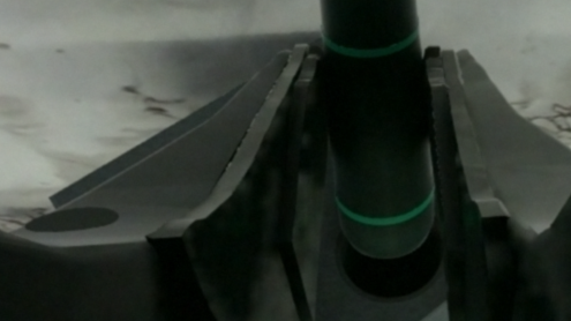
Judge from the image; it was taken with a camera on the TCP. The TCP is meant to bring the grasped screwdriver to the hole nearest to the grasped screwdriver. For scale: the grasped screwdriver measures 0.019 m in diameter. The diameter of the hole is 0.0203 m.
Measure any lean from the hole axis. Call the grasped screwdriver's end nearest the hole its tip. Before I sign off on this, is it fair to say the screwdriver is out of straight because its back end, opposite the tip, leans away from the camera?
Yes

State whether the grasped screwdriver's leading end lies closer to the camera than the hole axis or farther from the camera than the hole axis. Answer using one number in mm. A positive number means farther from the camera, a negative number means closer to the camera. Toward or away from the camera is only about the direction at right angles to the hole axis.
3.1

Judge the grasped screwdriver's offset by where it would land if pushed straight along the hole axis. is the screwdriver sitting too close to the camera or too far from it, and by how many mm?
too far from the camera, 3.1 mm
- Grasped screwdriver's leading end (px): (388,229)
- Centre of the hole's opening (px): (391,249)
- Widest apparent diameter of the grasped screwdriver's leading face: 85 px
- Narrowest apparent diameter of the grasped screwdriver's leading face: 63 px
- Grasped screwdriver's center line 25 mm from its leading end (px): (379,134)
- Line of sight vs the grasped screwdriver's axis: 43.2 degrees
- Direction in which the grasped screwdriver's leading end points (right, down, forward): [0.03, 0.82, 0.57]
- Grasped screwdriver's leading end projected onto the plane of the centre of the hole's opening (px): (388,235)
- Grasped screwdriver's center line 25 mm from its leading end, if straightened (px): (382,160)
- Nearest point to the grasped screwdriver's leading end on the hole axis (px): (391,243)
